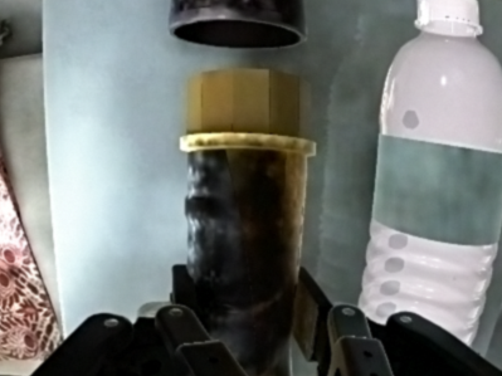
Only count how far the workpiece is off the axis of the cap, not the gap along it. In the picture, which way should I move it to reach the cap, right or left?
left
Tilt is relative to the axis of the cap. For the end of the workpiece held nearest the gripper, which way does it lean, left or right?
right
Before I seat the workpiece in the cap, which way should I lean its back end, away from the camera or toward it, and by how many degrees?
Away from the camera, by 6 degrees.
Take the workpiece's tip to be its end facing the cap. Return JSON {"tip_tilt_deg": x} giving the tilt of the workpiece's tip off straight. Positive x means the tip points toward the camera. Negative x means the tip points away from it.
{"tip_tilt_deg": -6}
